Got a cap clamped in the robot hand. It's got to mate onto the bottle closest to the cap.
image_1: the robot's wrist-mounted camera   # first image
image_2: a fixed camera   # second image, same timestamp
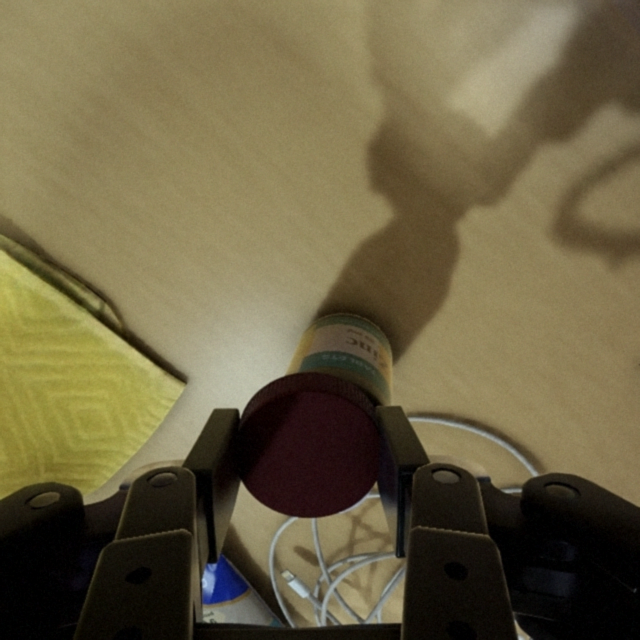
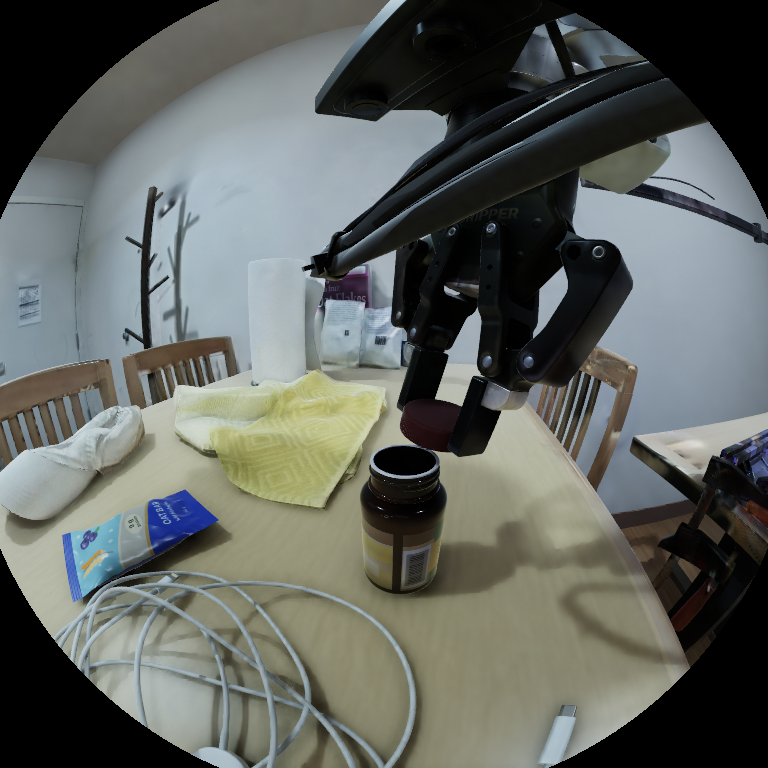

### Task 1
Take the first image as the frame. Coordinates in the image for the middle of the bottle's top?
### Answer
(320, 473)

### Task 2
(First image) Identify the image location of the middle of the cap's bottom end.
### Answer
(309, 436)

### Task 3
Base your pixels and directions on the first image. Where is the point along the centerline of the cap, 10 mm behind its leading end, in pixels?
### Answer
(309, 457)

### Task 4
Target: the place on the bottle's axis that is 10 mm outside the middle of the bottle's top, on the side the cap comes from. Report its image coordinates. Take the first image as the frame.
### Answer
(315, 496)

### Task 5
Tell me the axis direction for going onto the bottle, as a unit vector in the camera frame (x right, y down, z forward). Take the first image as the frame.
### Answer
[0.14, -0.38, 0.91]

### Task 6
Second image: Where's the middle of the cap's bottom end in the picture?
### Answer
(437, 431)

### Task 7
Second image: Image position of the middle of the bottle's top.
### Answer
(404, 459)

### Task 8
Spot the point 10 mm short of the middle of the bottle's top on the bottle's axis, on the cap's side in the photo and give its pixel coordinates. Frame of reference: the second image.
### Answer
(405, 441)

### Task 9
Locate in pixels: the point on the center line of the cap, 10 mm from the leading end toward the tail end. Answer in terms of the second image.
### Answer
(441, 414)

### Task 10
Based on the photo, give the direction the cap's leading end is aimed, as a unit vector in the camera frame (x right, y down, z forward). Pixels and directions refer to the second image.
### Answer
[-0.13, 0.93, 0.33]

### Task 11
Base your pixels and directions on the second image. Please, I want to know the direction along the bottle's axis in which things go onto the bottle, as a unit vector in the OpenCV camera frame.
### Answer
[0.00, 0.97, 0.24]

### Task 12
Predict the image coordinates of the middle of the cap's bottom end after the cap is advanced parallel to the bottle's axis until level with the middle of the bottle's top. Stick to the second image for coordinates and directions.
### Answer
(436, 447)

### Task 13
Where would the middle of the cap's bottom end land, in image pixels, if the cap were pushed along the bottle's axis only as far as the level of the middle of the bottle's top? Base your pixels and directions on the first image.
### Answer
(314, 417)

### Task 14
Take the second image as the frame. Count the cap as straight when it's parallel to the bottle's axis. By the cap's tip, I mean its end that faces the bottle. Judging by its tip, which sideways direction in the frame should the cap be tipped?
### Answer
Right

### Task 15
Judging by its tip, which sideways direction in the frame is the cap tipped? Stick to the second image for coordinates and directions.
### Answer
Left

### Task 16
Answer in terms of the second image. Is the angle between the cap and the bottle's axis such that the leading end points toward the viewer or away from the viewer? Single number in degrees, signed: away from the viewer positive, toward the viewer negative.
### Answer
4

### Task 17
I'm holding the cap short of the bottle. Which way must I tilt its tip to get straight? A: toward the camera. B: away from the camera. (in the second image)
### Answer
A

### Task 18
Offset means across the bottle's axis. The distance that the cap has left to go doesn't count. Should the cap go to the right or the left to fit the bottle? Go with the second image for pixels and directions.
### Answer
It should go to the left.

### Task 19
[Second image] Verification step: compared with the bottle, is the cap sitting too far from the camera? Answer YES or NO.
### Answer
YES

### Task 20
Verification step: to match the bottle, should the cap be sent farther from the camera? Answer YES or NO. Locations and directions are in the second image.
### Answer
NO

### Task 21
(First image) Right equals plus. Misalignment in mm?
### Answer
-5.8 mm
